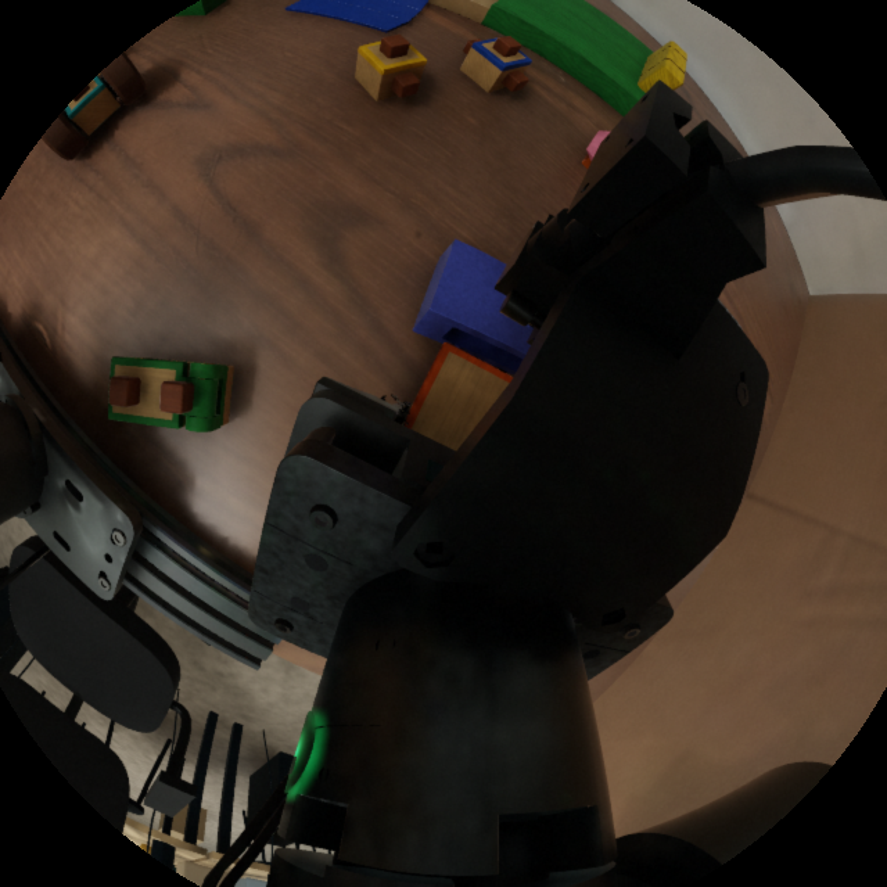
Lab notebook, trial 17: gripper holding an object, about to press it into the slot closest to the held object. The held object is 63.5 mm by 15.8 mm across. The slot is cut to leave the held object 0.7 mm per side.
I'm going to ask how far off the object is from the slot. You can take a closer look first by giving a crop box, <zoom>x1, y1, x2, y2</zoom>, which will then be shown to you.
<zoom>420, 240, 640, 460</zoom>
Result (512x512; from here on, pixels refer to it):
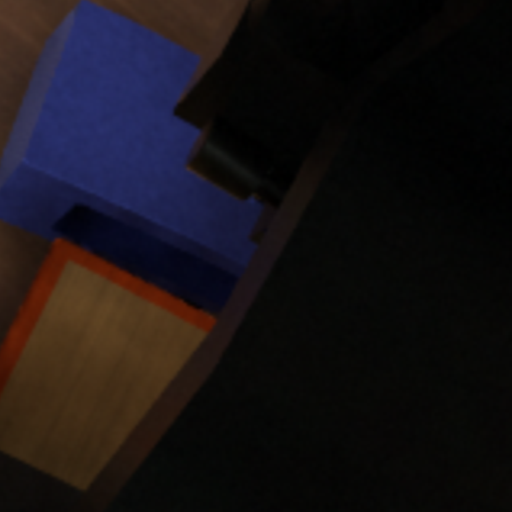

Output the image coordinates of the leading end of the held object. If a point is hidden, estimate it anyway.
(184,314)

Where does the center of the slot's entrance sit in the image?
(195,275)

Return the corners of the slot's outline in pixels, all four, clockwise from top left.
(48,228), (78,202), (332,324), (288,337)

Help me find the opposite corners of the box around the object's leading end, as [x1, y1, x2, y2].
[45, 233, 324, 387]

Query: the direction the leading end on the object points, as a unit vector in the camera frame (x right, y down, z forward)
[0.42, -0.90, 0.11]

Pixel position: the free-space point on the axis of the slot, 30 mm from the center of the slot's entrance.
(162,402)

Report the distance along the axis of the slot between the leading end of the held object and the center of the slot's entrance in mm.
10.5 mm

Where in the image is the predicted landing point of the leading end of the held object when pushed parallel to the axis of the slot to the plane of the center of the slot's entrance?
(195,271)

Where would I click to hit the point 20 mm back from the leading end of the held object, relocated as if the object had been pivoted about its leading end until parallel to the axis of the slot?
(161,402)

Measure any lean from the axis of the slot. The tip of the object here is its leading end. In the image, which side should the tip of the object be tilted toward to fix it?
Left

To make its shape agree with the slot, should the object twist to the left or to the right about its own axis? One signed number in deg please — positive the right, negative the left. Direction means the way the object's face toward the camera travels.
+10

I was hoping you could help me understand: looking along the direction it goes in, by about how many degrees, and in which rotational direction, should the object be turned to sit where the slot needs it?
10° clockwise

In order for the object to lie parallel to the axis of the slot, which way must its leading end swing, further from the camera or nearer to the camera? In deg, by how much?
Further, 1°
